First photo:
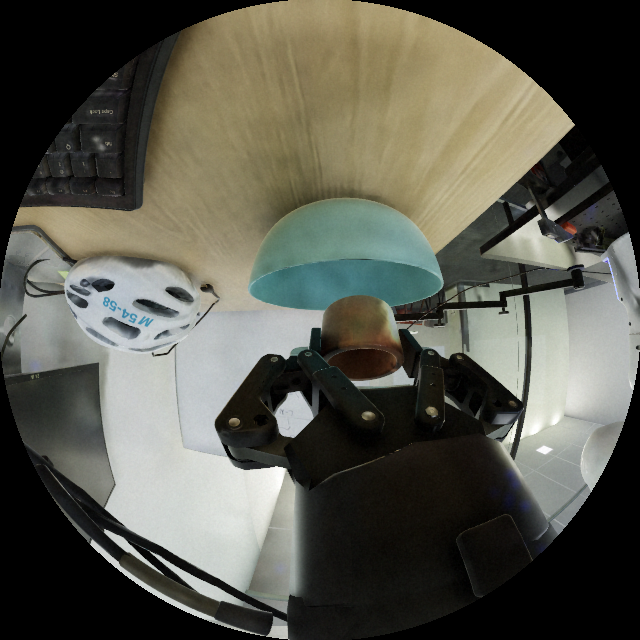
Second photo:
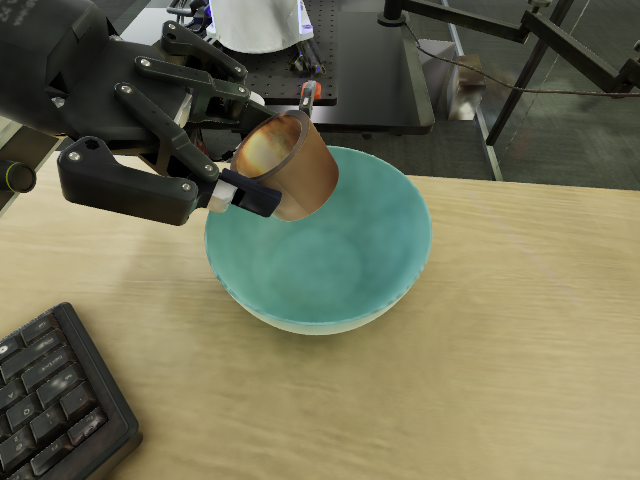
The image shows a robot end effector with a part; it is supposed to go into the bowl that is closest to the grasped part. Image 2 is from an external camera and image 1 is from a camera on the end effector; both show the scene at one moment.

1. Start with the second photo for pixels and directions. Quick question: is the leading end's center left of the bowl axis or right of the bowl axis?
Left
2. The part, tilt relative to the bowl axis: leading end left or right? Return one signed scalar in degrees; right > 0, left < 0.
30
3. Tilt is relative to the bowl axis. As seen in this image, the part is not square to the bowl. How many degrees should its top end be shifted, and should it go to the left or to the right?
30 degrees, to the right
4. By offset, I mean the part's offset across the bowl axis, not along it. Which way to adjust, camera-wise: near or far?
Near.
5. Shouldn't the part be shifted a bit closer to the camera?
Yes
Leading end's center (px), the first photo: (358, 317)
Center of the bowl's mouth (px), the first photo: (346, 294)
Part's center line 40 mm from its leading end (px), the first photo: (360, 361)
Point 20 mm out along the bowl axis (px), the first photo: (347, 317)
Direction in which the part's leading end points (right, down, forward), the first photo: [0.05, -0.80, 0.60]
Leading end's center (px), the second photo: (304, 188)
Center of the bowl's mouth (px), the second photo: (319, 218)
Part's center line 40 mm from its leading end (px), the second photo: (270, 150)
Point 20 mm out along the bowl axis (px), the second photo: (319, 199)
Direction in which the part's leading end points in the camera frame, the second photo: [0.50, 0.51, 0.70]
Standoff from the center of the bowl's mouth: 22.1 mm
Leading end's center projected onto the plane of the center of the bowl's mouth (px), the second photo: (305, 209)
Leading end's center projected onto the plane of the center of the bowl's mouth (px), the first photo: (356, 291)
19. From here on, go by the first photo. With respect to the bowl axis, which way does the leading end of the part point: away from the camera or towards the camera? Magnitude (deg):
Away, 30°
